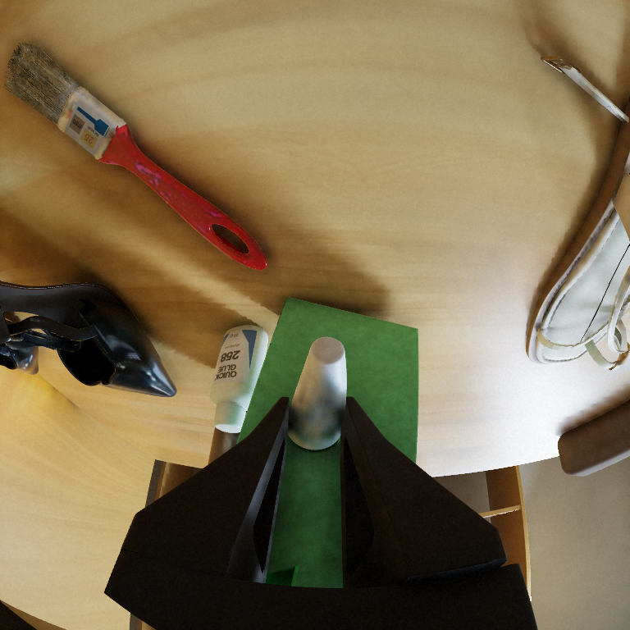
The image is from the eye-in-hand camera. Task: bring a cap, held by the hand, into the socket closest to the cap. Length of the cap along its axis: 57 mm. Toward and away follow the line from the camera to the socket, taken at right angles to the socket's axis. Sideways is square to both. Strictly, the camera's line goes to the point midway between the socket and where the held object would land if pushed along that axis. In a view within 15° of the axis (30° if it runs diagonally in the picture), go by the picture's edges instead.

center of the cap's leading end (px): (314, 425)
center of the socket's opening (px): (313, 423)
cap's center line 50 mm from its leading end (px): (325, 362)
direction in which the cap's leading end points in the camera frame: [-0.07, 0.65, 0.76]
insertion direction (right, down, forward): [-0.14, 0.64, 0.76]
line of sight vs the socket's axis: 21.5°
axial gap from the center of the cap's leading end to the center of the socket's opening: 9.7 mm
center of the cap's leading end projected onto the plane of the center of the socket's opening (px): (311, 432)
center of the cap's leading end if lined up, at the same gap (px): (316, 415)
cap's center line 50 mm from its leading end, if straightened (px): (338, 364)

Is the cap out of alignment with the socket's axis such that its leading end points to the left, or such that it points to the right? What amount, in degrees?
right, 4.1°

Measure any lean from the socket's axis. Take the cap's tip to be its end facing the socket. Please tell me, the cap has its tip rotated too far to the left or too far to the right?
Too far to the right.

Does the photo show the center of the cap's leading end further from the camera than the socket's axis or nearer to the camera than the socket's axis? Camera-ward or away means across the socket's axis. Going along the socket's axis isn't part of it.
nearer

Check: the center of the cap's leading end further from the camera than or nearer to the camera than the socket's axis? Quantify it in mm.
nearer, 4.7 mm
